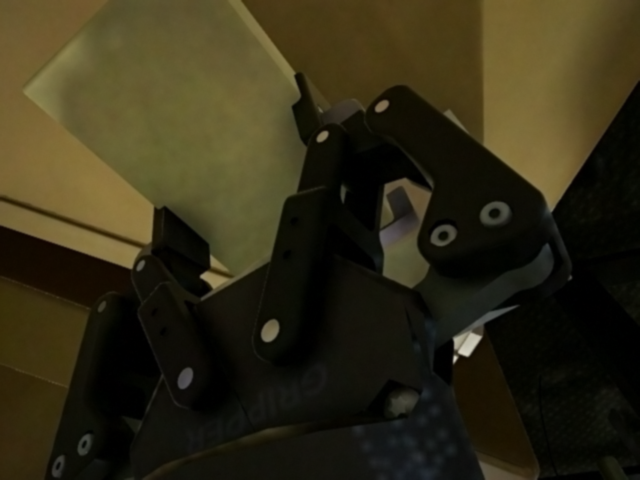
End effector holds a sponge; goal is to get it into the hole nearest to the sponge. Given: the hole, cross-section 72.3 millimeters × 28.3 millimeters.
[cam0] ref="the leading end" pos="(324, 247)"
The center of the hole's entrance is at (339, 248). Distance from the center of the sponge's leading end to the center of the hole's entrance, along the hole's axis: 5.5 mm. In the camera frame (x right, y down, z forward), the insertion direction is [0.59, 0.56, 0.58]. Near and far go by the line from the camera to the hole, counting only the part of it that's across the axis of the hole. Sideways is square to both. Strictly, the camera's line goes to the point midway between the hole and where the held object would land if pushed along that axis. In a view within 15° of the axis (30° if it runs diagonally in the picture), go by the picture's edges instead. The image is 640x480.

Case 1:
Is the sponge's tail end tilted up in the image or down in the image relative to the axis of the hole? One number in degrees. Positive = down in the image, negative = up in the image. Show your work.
Leading end at (324, 247)
50 mm back along its center line: (246, 164)
If it were straight, that would be at (243, 171)
The difference has a component of 7.4 px up in the image
At about 2.7 px/mm, that's 7.4 / 2.7 = 2.7 mm
Its tail end leans asin(2.7 / 50) = 3° that way, so its leading end points down in the image
Answer: -3
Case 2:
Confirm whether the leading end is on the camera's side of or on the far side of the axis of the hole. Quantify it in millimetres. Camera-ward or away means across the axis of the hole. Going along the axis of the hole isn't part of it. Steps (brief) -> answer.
Leading end at (324, 247), hole at (339, 248)
Gap along the axis ≈ 5.5 mm
Pushed straight in, it lands at (331, 254)
Its miss has a component of 2.4 px away from the camera
Scale that way ≈ 1.41 px/mm
Offset = 2.4 / 1.41 = 1.7 mm
Answer: far side, 1.7 mm
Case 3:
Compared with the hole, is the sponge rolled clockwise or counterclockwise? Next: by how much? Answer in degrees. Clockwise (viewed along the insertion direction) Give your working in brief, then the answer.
Across its leading end, its midline runs from (264, 284) to (390, 205)
Matched to the hole, that would run from (264, 284) to (390, 205)
So it's rolled about 0°
Answer: 0 deg
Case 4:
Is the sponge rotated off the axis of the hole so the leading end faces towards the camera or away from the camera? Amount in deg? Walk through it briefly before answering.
If it were straight, the sponge would be seen about 54° from end-on
It's seen about 58° from end-on
Its tail end leans 58 - 54 = 4° away from the camera, so its leading end points towards the camera
Answer: towards, 4 deg
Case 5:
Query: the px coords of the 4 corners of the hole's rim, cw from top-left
(274, 268), (402, 184), (421, 224), (277, 313)
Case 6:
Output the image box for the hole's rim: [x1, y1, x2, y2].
[274, 184, 421, 313]
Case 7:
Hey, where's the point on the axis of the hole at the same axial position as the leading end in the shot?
(332, 241)
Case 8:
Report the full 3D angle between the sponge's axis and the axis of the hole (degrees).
6 deg
